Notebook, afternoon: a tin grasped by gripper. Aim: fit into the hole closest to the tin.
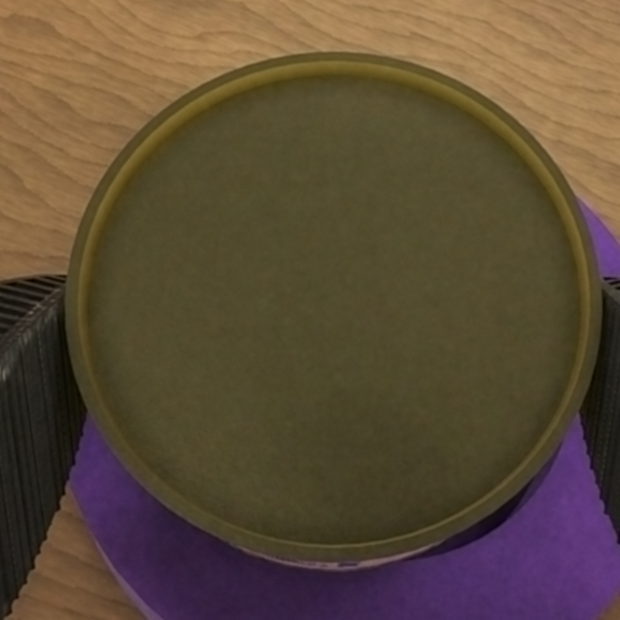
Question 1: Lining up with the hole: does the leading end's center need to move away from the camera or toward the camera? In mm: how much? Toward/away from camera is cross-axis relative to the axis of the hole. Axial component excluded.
away, 7.9 mm
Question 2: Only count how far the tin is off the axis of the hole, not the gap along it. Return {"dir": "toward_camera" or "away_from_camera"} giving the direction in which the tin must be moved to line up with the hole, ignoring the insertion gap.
{"dir": "away_from_camera"}
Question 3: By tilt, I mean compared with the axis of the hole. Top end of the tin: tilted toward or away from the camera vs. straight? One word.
toward
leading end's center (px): (336, 353)
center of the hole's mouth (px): (380, 355)
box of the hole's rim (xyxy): [178, 188, 571, 561]
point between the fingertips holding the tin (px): (335, 297)
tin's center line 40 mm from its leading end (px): (337, 281)
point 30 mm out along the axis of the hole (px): (409, 287)
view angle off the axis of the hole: 24°
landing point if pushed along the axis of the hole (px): (328, 377)
